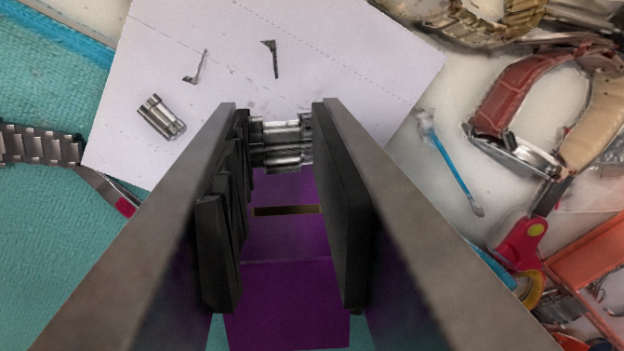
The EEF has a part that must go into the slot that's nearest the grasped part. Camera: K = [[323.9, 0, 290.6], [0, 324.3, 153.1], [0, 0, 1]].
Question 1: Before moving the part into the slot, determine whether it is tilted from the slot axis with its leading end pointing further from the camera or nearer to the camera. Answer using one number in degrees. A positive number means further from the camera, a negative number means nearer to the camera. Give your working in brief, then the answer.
If it were straight, the part would be seen about 62° from end-on
It's seen about 74° from end-on
Its rear end leans 74 - 62 = 12° further from the camera, so its leading end points nearer to the camera
So: -12
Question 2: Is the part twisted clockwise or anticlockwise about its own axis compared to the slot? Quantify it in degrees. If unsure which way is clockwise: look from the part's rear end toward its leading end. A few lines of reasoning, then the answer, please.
Across its leading end, its midline runs from [265, 175] to [300, 170]
Matched to the slot, that would run from [264, 173] to [301, 172]
So it's rolled about 16° anticlockwise
So: anticlockwise, 16°
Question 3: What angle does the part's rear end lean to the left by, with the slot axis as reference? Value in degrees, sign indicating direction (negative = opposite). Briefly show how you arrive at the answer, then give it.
Leading end at [283, 172]
10 mm back along its center line: [281, 135]
If it were straight, that would be at [280, 138]
The difference has a component of 0.9 px to the right
At about 3.91 px/mm, that's 0.9 / 3.91 = 0.2 mm
Its rear end leans asin(0.2 / 10) = 1° that way, so its leading end points to the left
So: -1
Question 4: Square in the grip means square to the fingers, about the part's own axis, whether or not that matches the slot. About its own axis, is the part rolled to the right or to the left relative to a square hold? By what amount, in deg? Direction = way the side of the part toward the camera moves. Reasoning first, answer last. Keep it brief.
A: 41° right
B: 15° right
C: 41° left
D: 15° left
Across its leading end, its midline runs from [265, 175] to [300, 170]
Square in the fingers, that would run from [264, 173] to [301, 172]
So it's rolled about 15° to the right
So: B
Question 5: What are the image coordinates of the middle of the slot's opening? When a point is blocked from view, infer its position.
[286, 210]
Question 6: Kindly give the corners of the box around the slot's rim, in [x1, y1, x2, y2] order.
[253, 204, 320, 216]
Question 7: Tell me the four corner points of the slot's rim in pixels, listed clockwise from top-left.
[254, 207], [319, 204], [320, 212], [253, 216]
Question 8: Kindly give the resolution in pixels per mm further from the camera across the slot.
2.1
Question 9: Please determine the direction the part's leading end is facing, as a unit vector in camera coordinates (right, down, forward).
[0.03, 0.98, 0.22]
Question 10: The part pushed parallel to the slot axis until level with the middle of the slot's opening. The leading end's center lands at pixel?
[285, 210]
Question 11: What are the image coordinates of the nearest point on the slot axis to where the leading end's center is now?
[284, 172]
